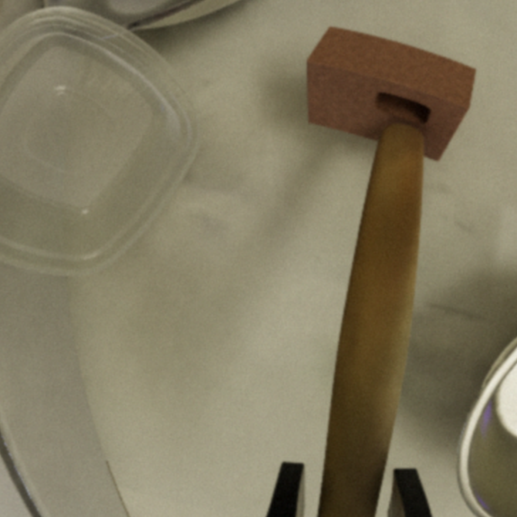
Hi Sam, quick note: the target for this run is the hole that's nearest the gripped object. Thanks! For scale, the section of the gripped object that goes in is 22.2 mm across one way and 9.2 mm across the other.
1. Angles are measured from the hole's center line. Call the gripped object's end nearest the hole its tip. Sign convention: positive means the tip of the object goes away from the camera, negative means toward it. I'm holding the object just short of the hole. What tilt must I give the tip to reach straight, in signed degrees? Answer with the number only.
-9
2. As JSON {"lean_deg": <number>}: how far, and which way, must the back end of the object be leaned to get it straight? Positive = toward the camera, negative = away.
{"lean_deg": -9}
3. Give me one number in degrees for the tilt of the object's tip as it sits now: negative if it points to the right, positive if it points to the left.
+7°
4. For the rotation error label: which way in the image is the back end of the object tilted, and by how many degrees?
Right, 7°
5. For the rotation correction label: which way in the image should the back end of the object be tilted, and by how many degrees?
Left, 7°
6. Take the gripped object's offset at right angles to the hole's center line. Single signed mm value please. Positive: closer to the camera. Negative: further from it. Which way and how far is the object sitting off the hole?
-12
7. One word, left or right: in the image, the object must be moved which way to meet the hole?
left
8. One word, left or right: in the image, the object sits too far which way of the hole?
right
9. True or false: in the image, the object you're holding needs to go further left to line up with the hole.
True
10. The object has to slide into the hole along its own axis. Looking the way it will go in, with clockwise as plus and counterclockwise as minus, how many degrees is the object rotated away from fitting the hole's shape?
-8°
